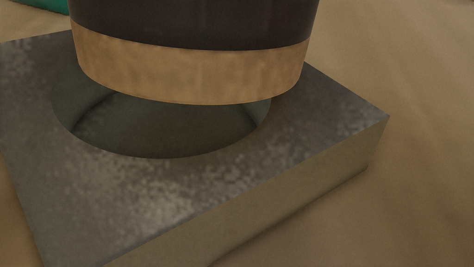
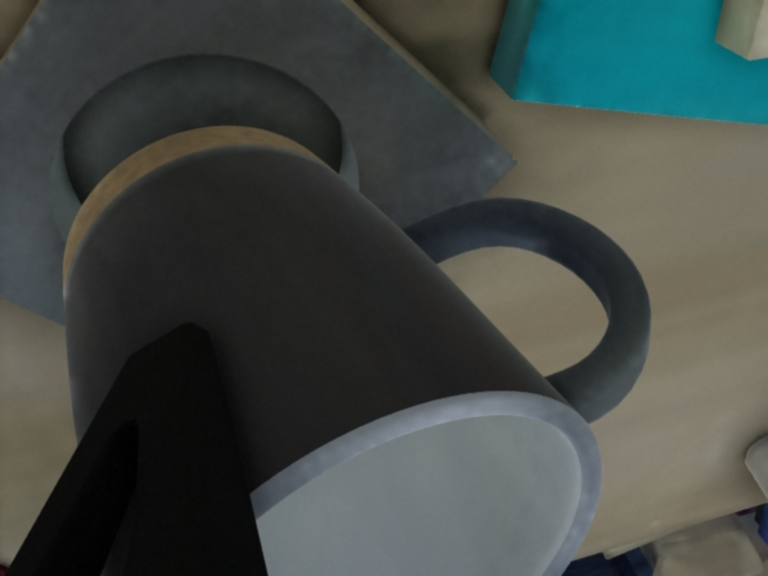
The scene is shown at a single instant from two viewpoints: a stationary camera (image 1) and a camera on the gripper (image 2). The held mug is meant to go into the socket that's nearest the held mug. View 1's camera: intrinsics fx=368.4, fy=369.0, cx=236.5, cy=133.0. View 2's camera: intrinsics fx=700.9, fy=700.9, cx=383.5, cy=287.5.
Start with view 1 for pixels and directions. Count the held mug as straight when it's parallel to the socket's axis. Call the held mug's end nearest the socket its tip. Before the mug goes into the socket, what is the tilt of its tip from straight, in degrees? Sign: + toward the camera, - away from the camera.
+12°
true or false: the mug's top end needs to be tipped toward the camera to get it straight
true
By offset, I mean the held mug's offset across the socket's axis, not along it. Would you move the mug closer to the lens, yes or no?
No
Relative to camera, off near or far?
Near
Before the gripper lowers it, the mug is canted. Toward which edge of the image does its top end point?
Right
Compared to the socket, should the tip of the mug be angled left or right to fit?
Right.
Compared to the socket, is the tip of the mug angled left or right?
Left.
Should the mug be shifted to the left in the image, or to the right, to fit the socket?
It should be shifted to the left.
